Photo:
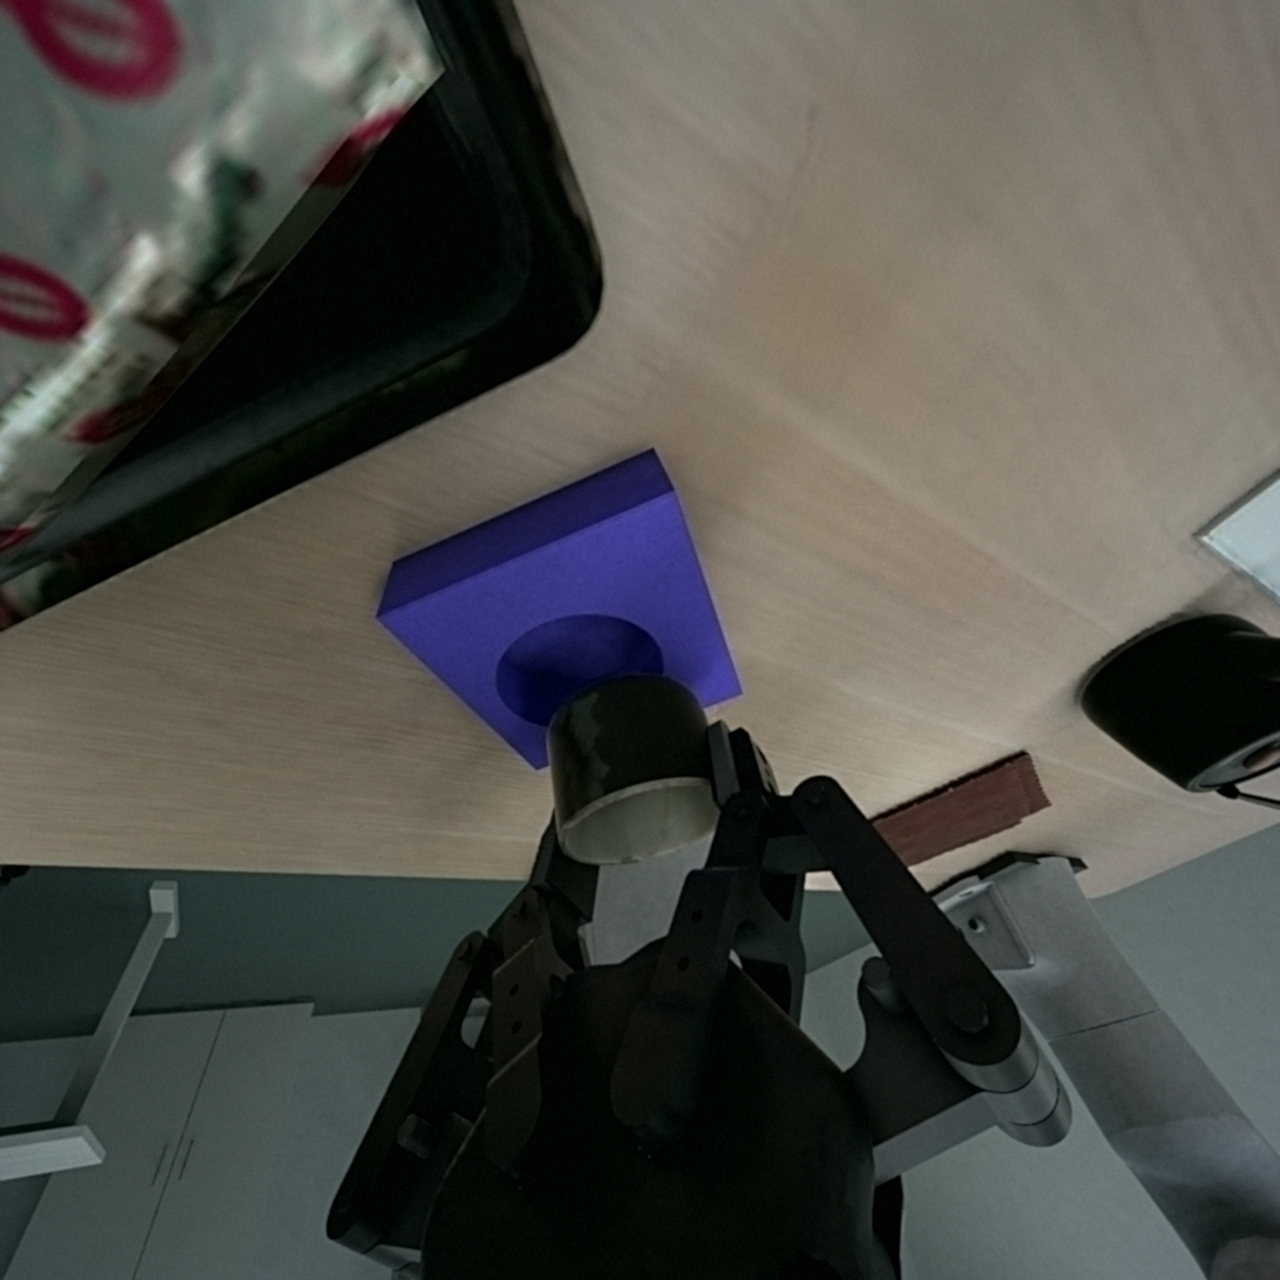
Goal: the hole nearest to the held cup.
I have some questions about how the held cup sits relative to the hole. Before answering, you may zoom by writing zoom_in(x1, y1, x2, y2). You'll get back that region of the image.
zoom_in(420, 430, 880, 890)
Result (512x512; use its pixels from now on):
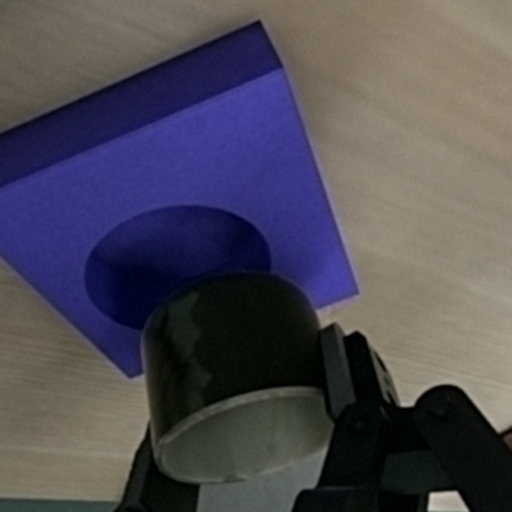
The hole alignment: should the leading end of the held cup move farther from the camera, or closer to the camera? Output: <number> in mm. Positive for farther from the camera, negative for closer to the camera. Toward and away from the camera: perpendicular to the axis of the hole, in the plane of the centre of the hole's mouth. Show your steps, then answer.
Leading end at [226, 317], hole at [180, 276]
Gap along the axis ≈ 9.7 mm
Pushed straight in, it lands at [221, 295]
Its miss has a component of 26.3 px farther from the camera
Scale that way ≈ 1.94 px/mm
Offset = 26.3 / 1.94 = 13.6 mm
=> -13.6
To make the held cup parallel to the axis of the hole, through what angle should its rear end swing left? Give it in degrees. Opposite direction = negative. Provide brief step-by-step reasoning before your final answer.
Leading end at [226, 317]
30 mm back along its center line: [245, 398]
If it were straight, that would be at [241, 396]
The difference has a component of 2.8 px right
At about 3.35 px/mm, that's 2.8 / 3.35 = 0.8 mm
Its rear end leans asin(0.8 / 30) = 2° that way, so its leading end points left
=> +2
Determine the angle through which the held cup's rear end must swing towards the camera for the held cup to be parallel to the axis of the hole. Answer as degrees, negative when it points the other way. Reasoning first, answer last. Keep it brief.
Leading end at [226, 317]
30 mm back along its center line: [245, 398]
If it were straight, that would be at [241, 396]
The difference has a component of 2.9 px farther from the camera
At about 1.71 px/mm, that's 2.9 / 1.71 = 1.7 mm
Its rear end leans asin(1.7 / 30) = 3° that way, so its leading end points closer to the camera
=> +3
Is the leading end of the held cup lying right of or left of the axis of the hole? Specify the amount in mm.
12.6 mm right
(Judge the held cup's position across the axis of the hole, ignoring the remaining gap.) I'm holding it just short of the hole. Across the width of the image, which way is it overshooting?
To the right.
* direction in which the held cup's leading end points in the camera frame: [-0.21, -0.71, 0.67]
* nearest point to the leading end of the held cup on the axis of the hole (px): [183, 298]
